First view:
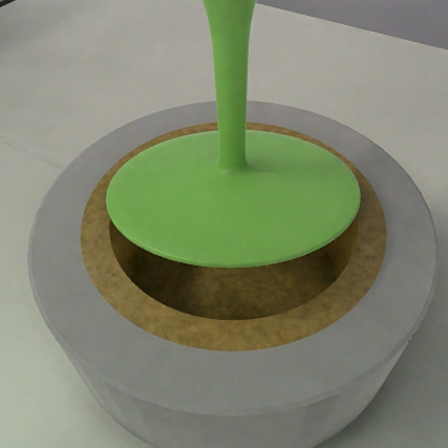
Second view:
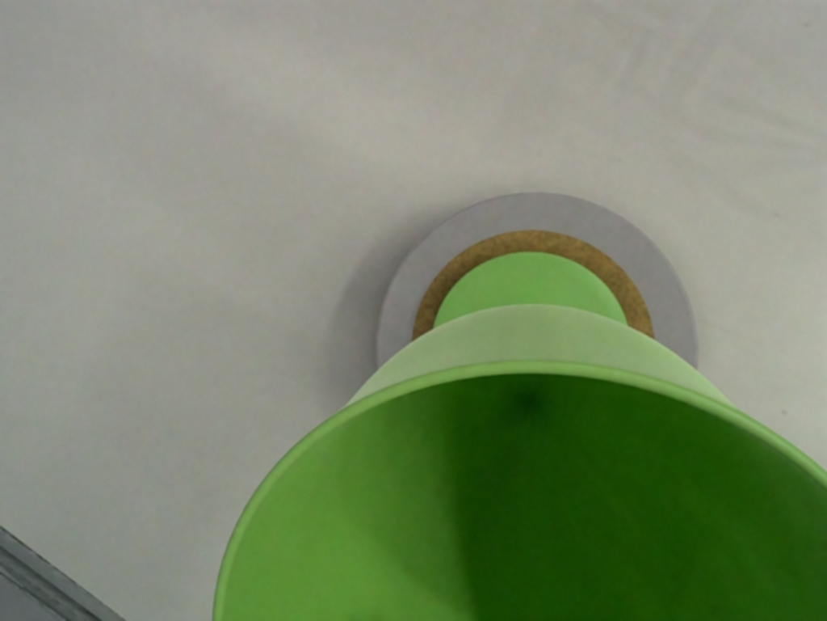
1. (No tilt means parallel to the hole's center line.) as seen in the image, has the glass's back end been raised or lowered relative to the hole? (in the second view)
it's been lowered.

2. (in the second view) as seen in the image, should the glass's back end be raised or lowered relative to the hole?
it should be raised.

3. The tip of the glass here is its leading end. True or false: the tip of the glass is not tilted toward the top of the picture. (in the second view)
False
